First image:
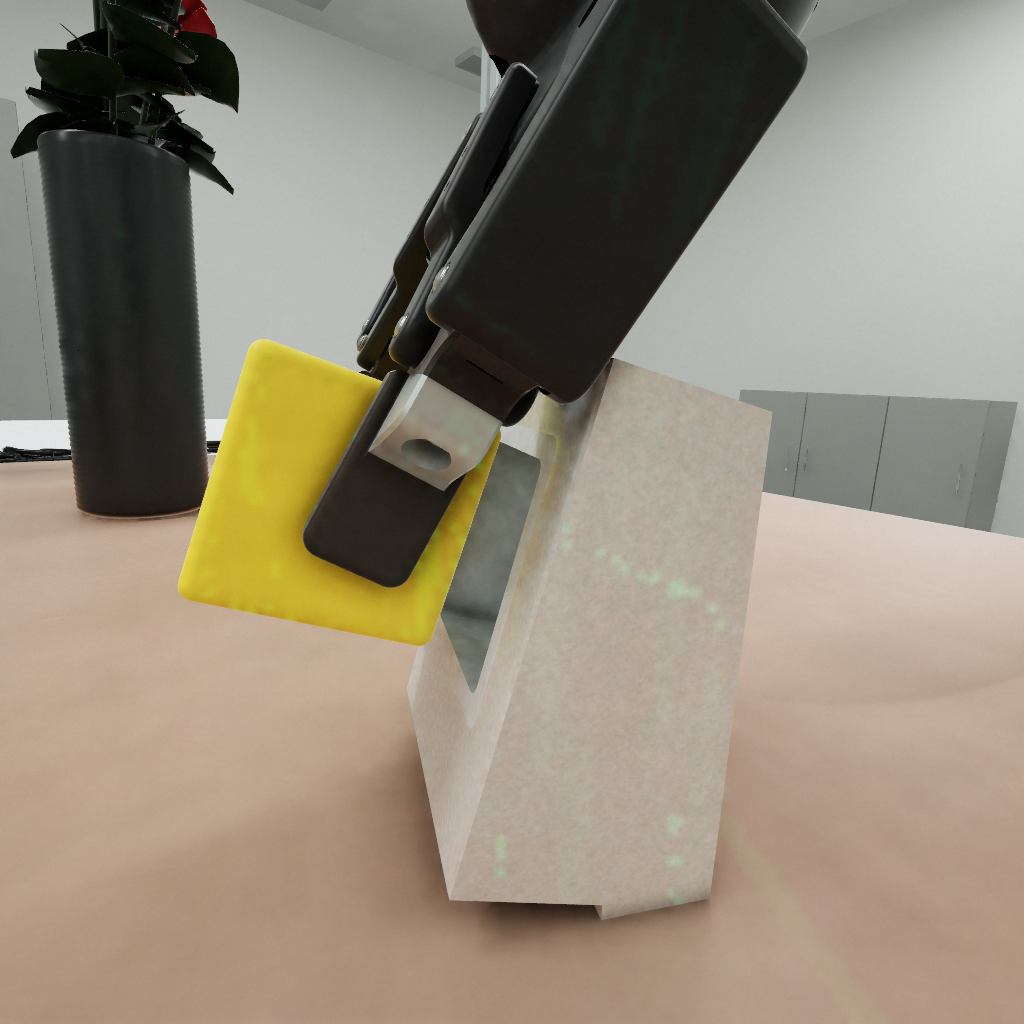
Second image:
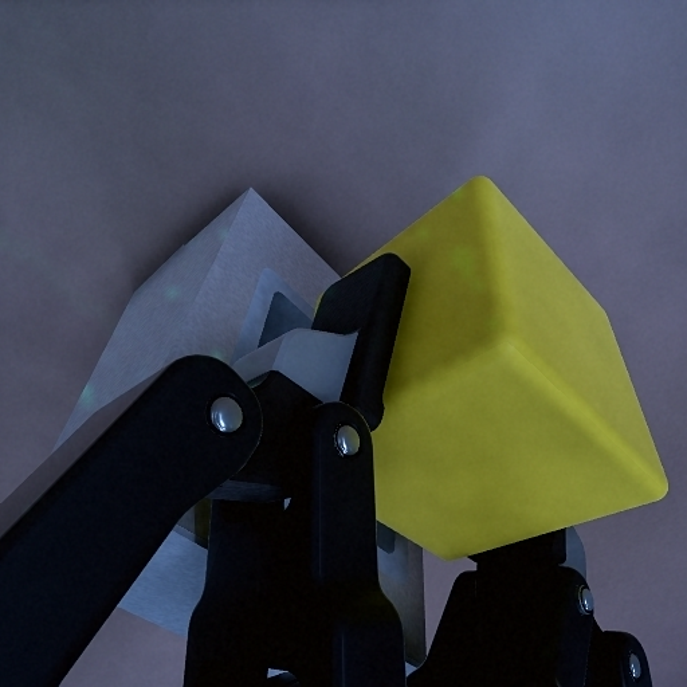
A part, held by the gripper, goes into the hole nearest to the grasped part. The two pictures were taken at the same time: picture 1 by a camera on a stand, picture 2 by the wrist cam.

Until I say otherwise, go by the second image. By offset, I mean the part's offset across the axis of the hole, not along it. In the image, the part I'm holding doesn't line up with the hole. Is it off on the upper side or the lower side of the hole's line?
lower
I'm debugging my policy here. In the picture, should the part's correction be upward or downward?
Upward
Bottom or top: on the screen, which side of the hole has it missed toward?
bottom
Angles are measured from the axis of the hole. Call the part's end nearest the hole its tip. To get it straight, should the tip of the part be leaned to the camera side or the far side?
Lean it 5.9° to the camera side.
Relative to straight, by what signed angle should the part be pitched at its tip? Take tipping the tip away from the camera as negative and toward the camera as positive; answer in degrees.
+5.9°
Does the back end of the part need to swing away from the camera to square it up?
Yes
